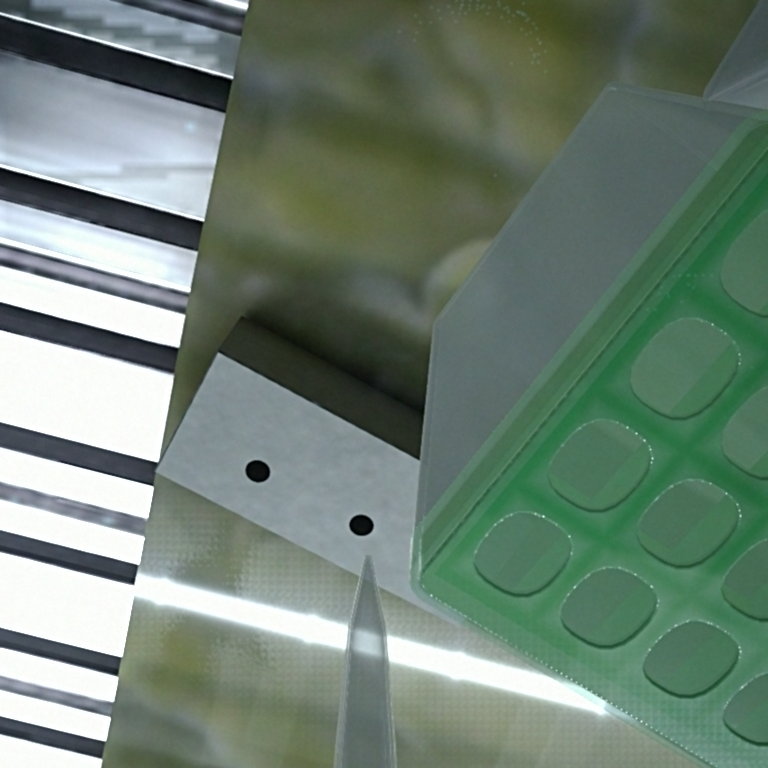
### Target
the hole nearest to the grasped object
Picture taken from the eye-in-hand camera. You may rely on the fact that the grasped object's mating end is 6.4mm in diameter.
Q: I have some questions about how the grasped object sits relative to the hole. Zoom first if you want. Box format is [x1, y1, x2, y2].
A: [300, 410, 520, 630]
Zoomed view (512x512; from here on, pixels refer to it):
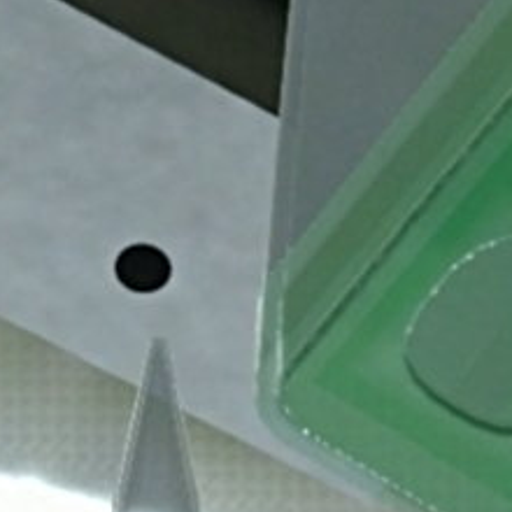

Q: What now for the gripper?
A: Tilt the grasped object's rear end 3° to the left and 9° further from the camera, pivoting on its leading end. Shift the grasped object 3.1 mm to the left and 6.5 mm further from the camera. Then slide it straight in.

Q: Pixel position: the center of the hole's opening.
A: (143, 268)

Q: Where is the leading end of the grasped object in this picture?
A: (158, 345)

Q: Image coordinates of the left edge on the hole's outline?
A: (113, 264)

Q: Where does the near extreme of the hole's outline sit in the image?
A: (146, 243)

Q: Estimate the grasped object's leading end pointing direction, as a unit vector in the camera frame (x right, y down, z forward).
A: [-0.01, -0.24, 0.97]

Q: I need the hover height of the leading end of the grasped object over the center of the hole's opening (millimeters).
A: 25.9

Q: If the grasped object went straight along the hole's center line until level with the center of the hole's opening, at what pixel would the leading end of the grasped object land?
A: (174, 226)

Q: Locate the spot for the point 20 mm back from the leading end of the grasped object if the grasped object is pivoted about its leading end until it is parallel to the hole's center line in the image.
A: (143, 455)

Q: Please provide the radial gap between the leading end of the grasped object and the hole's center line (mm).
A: 7.2
